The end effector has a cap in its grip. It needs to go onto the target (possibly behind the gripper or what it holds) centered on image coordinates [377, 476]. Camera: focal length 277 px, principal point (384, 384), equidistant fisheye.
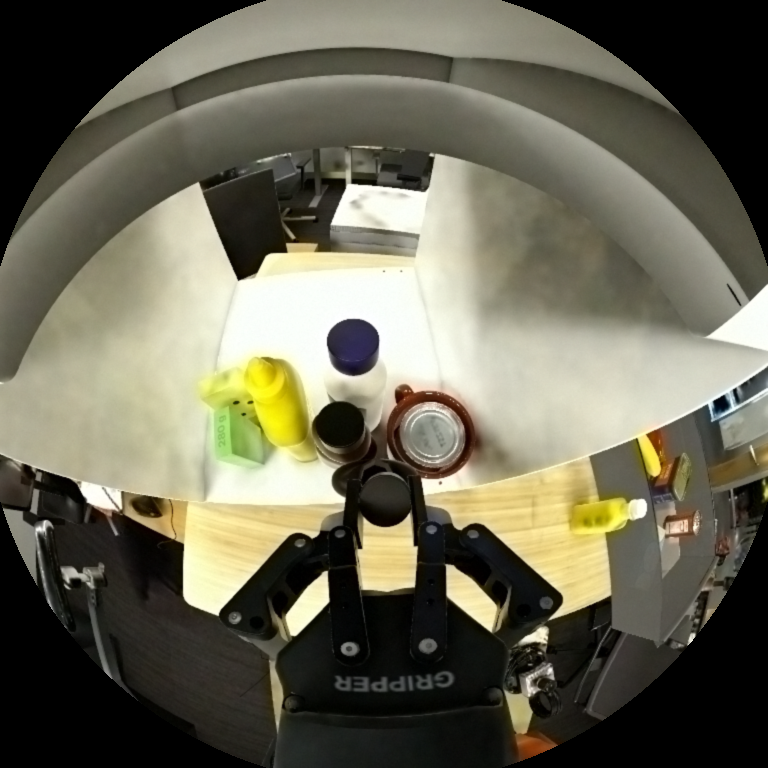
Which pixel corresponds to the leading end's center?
(385, 495)

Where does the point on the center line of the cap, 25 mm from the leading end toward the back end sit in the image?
(385, 500)

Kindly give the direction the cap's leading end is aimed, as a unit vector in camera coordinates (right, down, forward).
[0.02, 0.29, 0.96]

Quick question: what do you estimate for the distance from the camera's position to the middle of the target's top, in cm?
18.6 cm

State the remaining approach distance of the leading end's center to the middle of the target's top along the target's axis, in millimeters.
Can't tell exactly when looking along the axis: probably 0 to 11 mm. A look from the side would help.

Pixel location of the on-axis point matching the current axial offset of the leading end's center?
(377, 475)

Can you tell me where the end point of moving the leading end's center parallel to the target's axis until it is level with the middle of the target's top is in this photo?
(385, 495)

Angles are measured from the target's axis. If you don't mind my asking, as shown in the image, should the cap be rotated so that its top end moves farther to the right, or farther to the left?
Its top end should move 5° farther to the right.

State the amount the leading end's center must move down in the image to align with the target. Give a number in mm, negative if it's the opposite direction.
-13

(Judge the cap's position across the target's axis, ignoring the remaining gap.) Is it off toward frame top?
No

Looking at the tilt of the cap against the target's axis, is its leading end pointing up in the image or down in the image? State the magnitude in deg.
Up, 9°

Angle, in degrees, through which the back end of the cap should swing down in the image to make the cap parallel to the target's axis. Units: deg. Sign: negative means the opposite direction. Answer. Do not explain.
-9
